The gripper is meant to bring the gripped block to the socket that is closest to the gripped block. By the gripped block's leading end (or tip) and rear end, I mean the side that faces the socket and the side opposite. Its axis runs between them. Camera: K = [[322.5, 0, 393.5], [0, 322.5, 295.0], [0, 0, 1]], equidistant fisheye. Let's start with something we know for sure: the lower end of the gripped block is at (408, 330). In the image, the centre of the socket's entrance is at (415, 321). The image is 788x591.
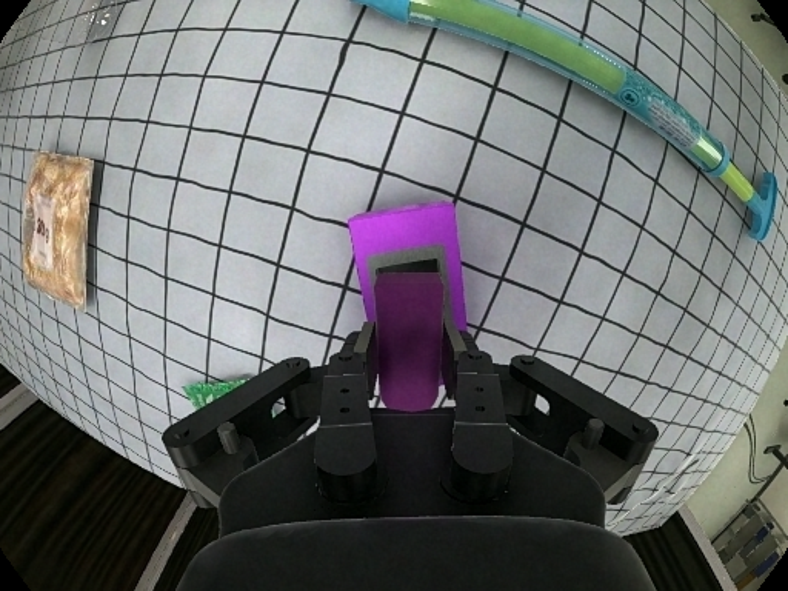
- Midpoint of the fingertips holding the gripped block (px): (409, 345)
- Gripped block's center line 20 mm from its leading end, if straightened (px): (409, 348)
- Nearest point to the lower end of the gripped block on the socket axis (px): (416, 326)
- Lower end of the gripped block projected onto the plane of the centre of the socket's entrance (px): (408, 324)
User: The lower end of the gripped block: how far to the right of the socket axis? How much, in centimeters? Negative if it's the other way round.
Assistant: -0.41
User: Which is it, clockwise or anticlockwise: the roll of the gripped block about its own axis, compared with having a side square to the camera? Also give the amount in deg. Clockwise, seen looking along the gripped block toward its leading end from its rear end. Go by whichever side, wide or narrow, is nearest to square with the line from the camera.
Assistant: 1° clockwise
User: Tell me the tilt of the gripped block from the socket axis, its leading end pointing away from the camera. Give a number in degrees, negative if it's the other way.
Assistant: -1
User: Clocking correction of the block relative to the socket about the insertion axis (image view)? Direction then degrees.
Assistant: CCW 8 deg
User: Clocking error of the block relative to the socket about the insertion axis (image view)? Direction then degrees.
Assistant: CW 8 deg
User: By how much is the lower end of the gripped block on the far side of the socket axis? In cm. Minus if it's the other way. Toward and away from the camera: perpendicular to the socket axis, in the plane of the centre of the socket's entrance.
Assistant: 0.18
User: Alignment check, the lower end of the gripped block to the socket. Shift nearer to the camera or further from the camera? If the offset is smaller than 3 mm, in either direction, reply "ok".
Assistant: ok
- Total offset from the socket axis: 0.45 cm
